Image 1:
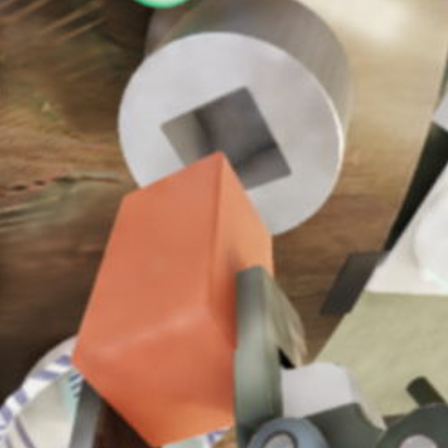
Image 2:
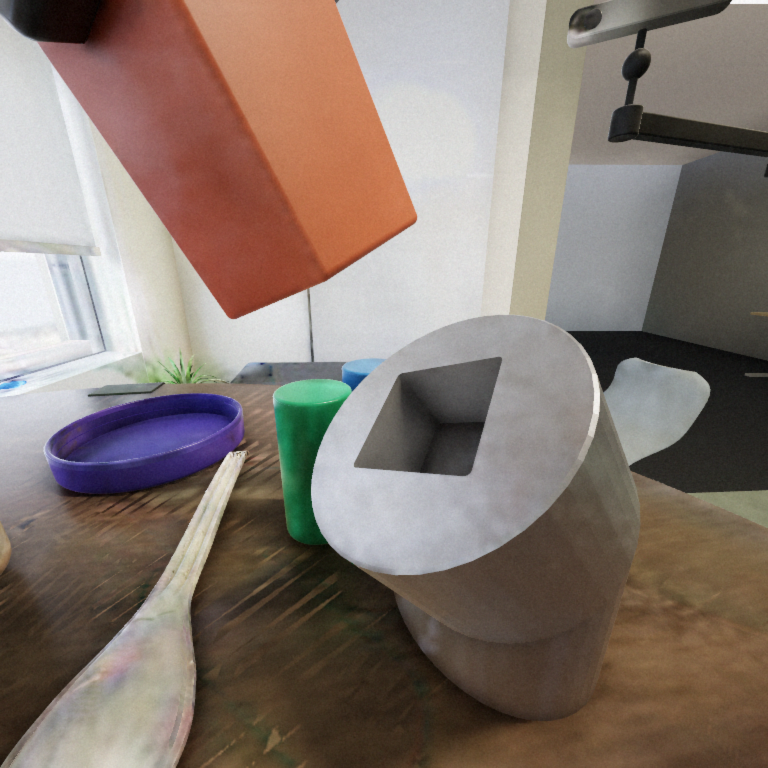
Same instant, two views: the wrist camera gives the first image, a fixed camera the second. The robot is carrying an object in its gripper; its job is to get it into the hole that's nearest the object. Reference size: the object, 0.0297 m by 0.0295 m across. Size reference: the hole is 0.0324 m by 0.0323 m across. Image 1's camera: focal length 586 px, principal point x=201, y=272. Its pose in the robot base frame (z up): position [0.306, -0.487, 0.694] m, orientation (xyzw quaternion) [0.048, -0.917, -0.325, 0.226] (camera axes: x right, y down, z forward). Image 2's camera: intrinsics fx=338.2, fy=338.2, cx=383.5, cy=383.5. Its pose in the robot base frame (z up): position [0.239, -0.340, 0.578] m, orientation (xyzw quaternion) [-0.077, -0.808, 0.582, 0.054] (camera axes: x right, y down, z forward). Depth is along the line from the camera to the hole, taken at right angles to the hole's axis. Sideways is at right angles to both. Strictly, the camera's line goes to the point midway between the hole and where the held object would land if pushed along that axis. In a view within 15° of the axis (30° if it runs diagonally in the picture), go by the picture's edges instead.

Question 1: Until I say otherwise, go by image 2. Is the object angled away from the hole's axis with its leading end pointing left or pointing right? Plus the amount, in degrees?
left, 10°
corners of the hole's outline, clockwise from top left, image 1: x=158, y=124, x=246, y=84, x=293, y=174, x=208, y=204
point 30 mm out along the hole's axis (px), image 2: x=351, y=318
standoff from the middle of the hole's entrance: 39.6 mm
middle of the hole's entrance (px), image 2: x=425, y=412
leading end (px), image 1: x=198, y=216
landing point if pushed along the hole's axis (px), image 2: x=426, y=404
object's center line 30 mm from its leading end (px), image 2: x=227, y=89
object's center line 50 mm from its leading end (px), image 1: x=180, y=352
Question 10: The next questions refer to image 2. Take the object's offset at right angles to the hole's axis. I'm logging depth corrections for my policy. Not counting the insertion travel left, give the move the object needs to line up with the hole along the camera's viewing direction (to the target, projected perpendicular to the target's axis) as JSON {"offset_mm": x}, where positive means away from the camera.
{"offset_mm": -2.6}
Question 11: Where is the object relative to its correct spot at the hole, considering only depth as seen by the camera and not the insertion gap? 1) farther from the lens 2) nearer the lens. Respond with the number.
1
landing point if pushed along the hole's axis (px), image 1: x=231, y=143
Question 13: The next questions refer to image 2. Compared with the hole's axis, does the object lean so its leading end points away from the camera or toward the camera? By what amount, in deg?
toward, 6°
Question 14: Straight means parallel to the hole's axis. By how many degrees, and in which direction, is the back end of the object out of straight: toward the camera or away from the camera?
6°, away from the camera
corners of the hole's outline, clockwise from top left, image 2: x=399, y=373, x=503, y=355, x=469, y=476, x=351, y=467
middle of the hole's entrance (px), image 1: x=225, y=149
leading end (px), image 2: x=324, y=271
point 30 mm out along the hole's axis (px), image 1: x=200, y=202
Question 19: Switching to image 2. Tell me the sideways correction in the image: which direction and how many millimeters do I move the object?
Left, 1.4 mm
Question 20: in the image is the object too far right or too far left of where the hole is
too far right
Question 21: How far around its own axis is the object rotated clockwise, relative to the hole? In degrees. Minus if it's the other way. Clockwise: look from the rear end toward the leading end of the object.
+1
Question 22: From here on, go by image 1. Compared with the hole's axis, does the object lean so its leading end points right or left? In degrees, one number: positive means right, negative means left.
-9
